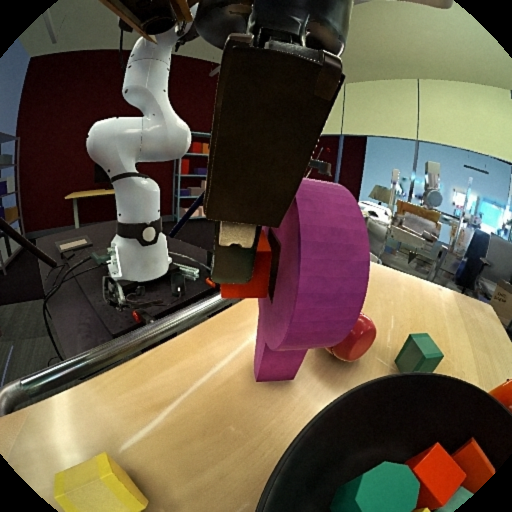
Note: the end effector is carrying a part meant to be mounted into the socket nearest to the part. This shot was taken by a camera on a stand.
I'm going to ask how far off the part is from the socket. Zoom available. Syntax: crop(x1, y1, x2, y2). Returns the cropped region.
crop(200, 200, 330, 330)
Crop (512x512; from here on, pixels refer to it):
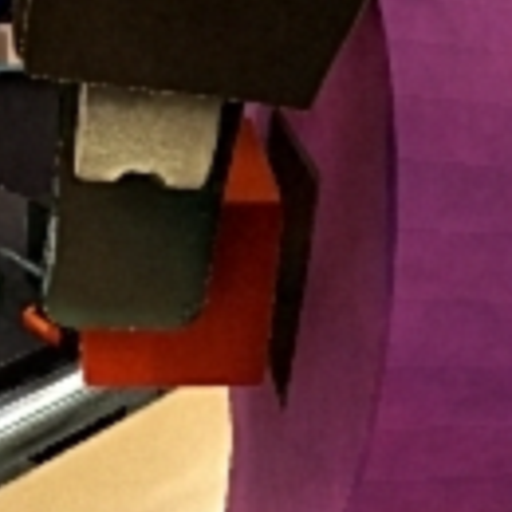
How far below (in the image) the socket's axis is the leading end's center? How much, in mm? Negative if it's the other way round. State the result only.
0.1
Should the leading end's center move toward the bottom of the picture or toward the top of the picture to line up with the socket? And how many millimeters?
Up, 0.1 mm
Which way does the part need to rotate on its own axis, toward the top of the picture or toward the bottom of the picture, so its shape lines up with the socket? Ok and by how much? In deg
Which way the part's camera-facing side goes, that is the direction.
Up, 5 deg
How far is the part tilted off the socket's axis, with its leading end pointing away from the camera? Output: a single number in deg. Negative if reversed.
-2
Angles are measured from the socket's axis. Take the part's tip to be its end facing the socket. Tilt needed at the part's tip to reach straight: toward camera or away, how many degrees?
Away, 2°
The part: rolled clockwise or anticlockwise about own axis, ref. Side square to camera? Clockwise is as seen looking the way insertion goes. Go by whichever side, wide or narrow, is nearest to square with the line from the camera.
Clockwise
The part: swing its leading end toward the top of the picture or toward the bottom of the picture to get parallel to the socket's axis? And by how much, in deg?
Down, 3 deg
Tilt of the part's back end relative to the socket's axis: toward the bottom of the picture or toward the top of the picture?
Down
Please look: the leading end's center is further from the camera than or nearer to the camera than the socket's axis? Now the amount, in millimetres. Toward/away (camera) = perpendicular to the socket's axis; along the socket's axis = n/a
Can't tell exactly from this view: probably between 5.0 mm nearer and 7.0 mm further. I'd look again from closer, or from another side.
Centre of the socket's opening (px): (278, 246)
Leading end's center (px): (260, 245)
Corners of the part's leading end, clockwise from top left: (252, 114), (285, 203), (267, 389), (241, 277)
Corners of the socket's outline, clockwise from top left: (272, 112), (316, 183), (283, 397), (250, 291)
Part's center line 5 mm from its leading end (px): (228, 246)
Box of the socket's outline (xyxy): [250, 112, 316, 397]
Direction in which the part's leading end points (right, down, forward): [0.99, 0.00, 0.11]
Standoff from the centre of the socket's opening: 2.5 mm
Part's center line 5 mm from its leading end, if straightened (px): (228, 244)
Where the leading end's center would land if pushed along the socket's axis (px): (275, 246)
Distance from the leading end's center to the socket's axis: 1.9 mm
